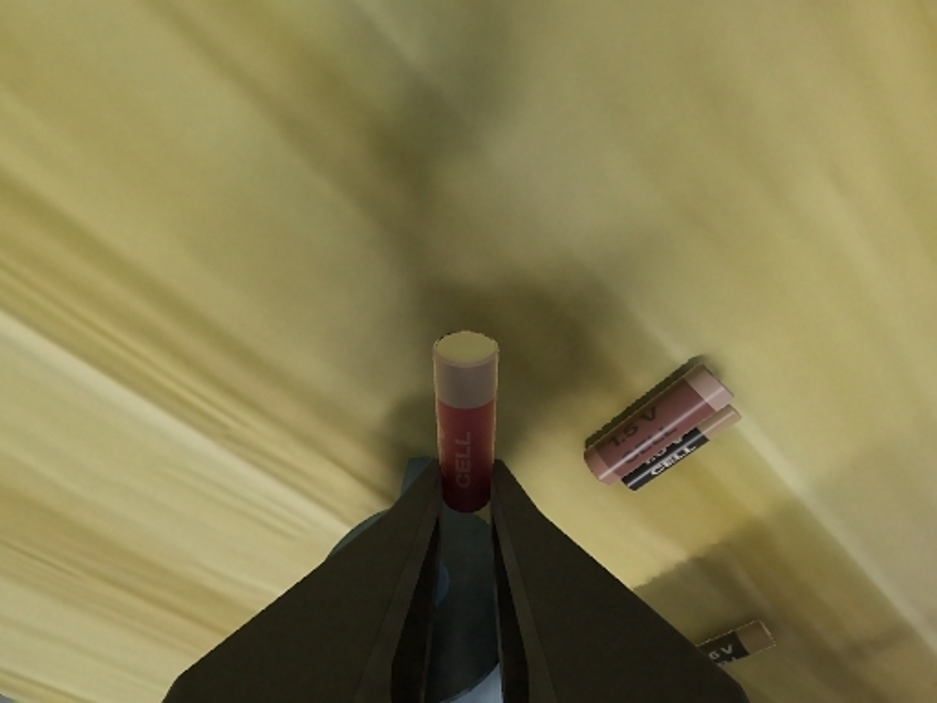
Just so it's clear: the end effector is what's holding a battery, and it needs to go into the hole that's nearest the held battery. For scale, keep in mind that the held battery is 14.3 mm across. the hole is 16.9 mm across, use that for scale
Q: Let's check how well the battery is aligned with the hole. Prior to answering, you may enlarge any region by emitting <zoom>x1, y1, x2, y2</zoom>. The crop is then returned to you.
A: <zoom>310, 270, 710, 670</zoom>
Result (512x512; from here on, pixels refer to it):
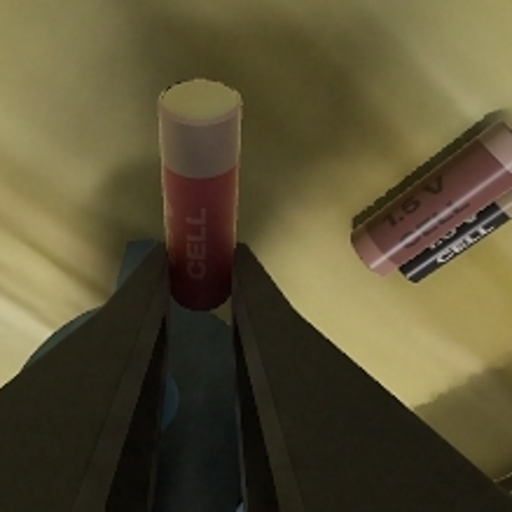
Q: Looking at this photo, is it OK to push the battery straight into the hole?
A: No. Tilt the battery's tail end 6° away from the camera, pivoting on its leading end. Move the battery 14.7 mm left and 15.7 mm toward the camera. Then slide it straight in.
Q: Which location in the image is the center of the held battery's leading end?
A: (200, 288)
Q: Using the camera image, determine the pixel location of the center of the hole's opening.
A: (137, 399)
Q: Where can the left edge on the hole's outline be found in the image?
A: (96, 403)
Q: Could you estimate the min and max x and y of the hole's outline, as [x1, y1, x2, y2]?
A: [95, 362, 178, 441]
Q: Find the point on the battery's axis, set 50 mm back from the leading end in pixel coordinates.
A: (199, 100)
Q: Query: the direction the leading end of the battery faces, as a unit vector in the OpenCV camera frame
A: [0.00, 0.84, 0.54]
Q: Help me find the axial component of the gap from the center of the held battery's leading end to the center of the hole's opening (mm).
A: 13.4 mm
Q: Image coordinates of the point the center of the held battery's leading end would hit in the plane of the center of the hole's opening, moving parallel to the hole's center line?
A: (201, 329)
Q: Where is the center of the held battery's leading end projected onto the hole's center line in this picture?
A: (133, 355)
